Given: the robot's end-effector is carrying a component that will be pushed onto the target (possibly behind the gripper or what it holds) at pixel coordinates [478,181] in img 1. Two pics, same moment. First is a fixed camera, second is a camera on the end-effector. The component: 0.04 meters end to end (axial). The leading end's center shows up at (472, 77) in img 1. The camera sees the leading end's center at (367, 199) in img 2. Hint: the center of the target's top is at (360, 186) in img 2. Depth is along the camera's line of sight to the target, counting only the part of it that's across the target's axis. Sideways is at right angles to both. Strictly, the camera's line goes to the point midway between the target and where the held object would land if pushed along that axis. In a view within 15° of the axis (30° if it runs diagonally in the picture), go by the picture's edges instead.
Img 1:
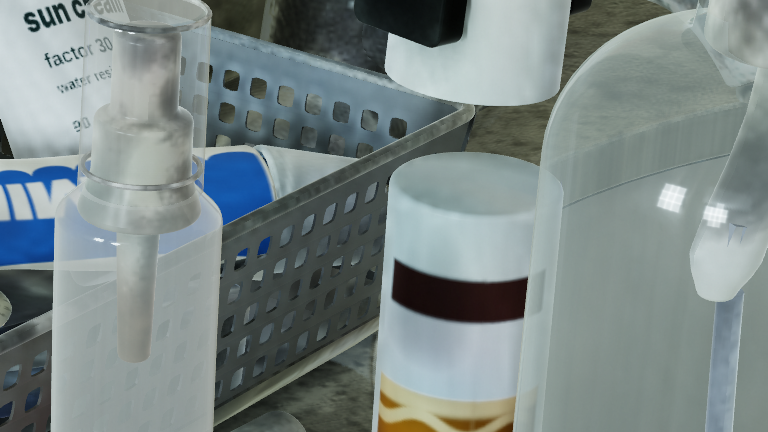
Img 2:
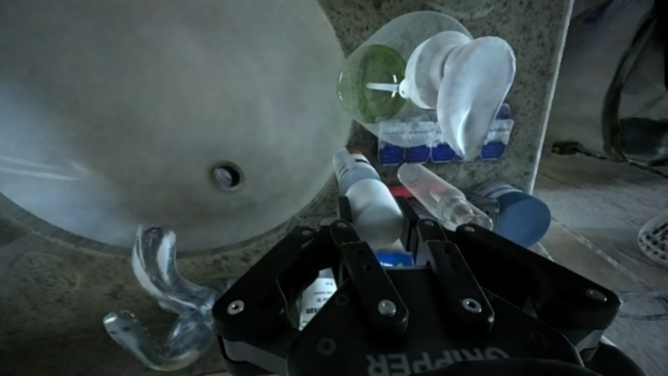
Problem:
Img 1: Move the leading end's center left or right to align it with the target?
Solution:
right
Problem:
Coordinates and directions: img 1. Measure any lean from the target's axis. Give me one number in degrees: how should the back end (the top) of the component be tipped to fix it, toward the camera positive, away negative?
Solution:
+2.3°
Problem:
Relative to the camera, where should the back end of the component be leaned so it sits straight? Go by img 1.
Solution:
Toward the camera
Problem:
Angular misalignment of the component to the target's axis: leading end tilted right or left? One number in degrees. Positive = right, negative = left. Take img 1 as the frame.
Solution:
-2.3
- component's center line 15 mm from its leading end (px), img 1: (481, 3)
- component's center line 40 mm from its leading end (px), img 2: (377, 227)
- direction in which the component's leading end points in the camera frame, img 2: [-0.02, -0.38, 0.93]
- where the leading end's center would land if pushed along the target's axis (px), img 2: (362, 188)
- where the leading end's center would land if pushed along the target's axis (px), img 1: (464, 179)
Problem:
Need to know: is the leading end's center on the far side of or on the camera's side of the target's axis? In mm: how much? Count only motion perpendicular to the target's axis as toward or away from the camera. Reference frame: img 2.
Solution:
far side, 2.8 mm
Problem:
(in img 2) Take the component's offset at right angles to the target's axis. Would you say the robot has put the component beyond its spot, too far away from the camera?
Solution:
Yes
